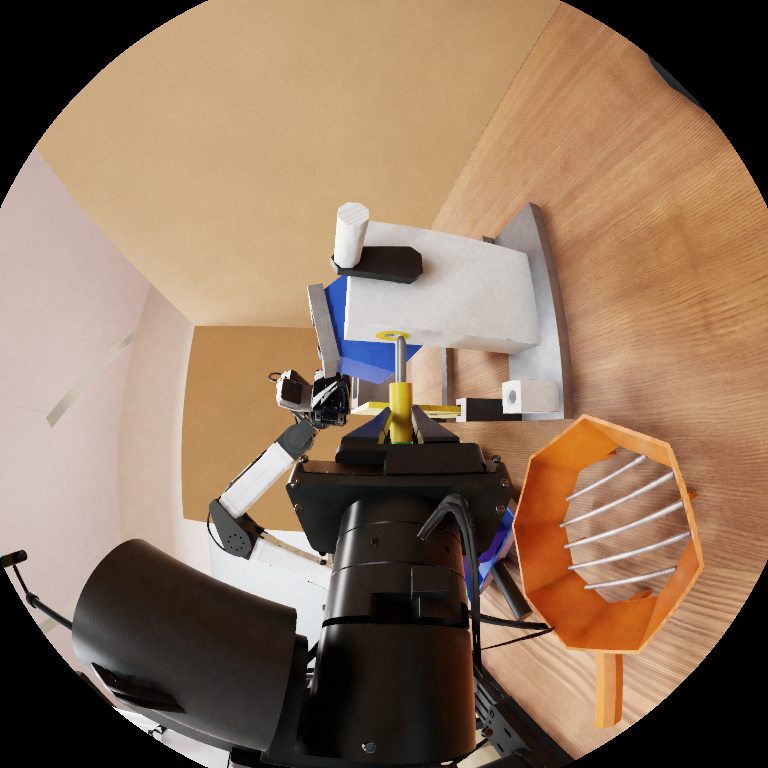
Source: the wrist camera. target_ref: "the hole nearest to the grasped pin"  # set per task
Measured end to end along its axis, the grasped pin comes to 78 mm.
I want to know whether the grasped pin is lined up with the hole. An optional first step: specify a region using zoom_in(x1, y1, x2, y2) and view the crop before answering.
zoom_in(360, 300, 460, 400)
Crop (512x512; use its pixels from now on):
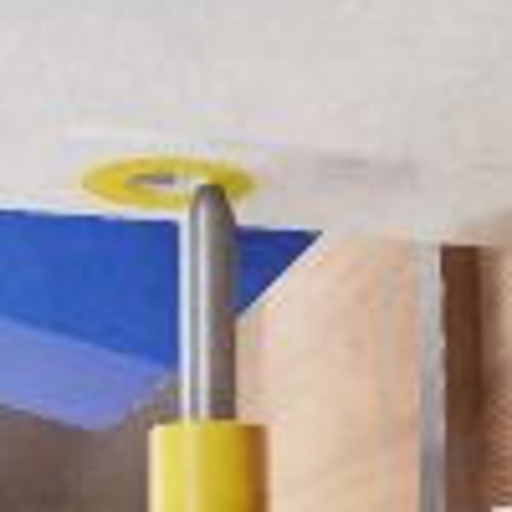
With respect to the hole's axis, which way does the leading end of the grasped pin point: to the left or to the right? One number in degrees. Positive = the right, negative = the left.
-1
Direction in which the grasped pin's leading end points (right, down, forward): [0.01, -0.99, 0.15]
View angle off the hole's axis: 73 degrees
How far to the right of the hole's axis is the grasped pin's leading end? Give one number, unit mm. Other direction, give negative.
6.1
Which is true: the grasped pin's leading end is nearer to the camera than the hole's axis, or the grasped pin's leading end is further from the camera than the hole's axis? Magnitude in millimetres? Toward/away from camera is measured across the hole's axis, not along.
Can't tell exactly from this view: probably between 10.0 mm nearer and 1.0 mm further. I'd look again from closer, or from another side.
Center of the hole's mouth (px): x=167, y=184
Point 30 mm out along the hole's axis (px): x=165, y=383
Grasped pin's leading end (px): x=208, y=186
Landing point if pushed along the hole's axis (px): x=208, y=181
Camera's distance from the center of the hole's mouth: 22.2 cm
